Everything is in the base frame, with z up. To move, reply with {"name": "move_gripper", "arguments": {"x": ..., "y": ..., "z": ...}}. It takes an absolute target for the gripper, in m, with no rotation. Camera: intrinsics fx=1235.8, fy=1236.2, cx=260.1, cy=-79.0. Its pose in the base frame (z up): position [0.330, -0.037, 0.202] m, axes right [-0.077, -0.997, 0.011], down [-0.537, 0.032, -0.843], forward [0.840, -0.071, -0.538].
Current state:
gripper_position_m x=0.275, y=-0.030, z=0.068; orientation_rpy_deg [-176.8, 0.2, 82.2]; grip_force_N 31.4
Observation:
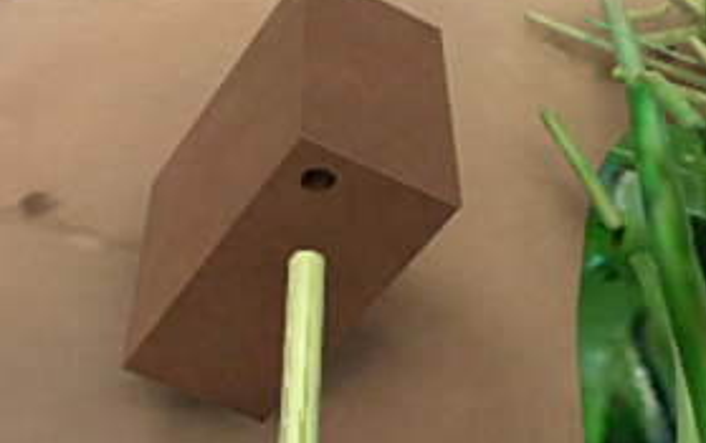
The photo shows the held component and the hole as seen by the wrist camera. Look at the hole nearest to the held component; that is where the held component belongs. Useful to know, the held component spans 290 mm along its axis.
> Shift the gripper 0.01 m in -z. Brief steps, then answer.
Now at x=0.275, y=-0.030, z=0.068
Move by x=0.000, y=0.000, z=-0.010
x: 0.275 + 0.000 = 0.275
y: -0.030 + 0.000 = -0.030
z: 0.068 - 0.010 = 0.058
So: {"name": "move_gripper", "arguments": {"x": 0.275, "y": -0.030, "z": 0.058}}
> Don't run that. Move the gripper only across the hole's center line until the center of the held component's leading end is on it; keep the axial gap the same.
{"name": "move_gripper", "arguments": {"x": 0.275, "y": -0.032, "z": 0.061}}
